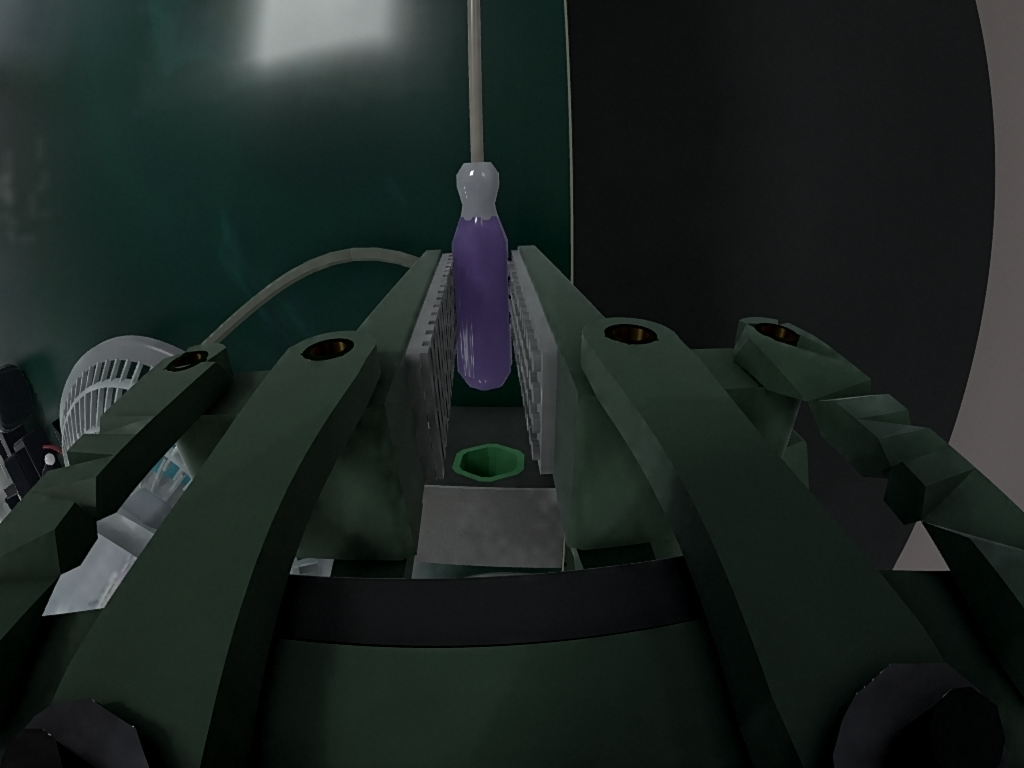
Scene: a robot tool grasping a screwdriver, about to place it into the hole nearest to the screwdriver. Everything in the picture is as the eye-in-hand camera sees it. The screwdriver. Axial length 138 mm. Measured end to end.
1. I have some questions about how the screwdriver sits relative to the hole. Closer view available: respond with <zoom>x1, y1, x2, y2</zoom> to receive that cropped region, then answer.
<zoom>260, 230, 730, 700</zoom>
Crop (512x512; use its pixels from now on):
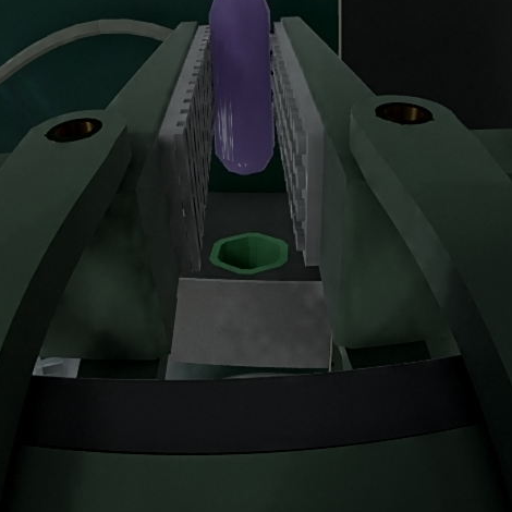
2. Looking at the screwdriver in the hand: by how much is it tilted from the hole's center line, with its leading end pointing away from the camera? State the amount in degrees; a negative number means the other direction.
5
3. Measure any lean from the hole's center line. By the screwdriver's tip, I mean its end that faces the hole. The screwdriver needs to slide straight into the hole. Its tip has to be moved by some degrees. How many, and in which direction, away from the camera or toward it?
5 degrees, toward the camera.
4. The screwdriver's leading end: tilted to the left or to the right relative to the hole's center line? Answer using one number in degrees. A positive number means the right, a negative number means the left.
1
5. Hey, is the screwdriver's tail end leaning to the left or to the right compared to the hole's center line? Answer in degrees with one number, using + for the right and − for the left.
-1
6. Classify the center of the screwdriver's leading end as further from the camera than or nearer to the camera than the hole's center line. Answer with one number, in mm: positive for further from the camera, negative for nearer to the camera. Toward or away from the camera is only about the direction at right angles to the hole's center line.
-14
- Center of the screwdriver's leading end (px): (246, 166)
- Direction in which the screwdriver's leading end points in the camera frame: [0.02, 0.90, 0.43]
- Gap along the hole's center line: 35 mm
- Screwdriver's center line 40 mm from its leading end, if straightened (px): (241, 15)
